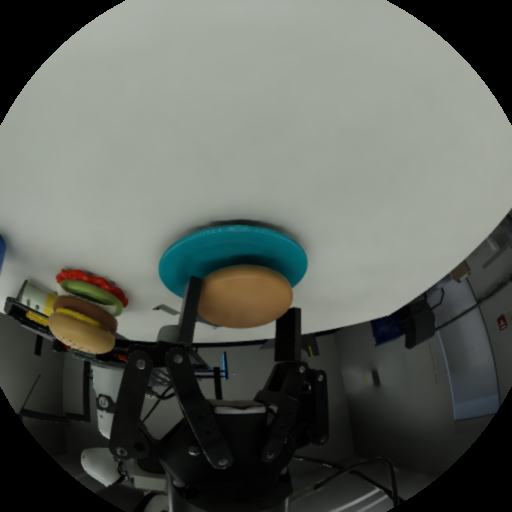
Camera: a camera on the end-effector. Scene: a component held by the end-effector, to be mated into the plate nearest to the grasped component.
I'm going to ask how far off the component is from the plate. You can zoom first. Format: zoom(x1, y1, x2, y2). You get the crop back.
zoom(120, 100, 390, 370)
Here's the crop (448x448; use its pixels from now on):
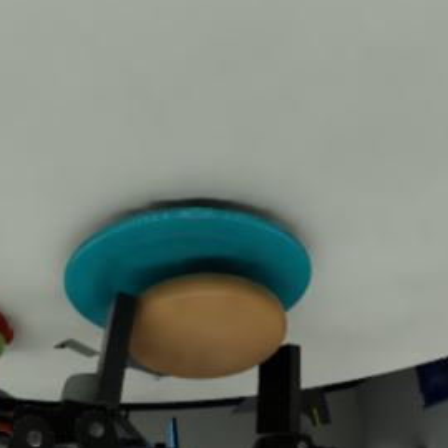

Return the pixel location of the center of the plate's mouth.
[188, 298]

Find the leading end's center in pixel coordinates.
[204, 325]

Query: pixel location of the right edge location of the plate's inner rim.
[296, 289]

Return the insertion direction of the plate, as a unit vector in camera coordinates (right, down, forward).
[-0.12, -0.81, 0.57]

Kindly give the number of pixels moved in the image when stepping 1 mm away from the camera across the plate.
1.2

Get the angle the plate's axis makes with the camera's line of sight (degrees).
61 degrees

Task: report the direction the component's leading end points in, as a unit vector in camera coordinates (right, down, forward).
[-0.10, -0.68, 0.72]

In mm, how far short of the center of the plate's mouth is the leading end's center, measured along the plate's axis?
9.1 mm

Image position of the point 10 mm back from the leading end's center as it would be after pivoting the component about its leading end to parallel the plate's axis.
[206, 347]

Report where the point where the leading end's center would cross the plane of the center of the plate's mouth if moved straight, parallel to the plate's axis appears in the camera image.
[202, 305]

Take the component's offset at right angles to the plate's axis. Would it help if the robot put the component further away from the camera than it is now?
No

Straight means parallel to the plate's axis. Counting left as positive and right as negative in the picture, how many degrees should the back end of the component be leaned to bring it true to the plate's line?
-2°

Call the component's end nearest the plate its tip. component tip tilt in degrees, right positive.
2

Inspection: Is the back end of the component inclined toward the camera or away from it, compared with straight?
The back end is inclined 11° toward the camera.

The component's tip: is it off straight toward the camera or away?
Away, by 11°.
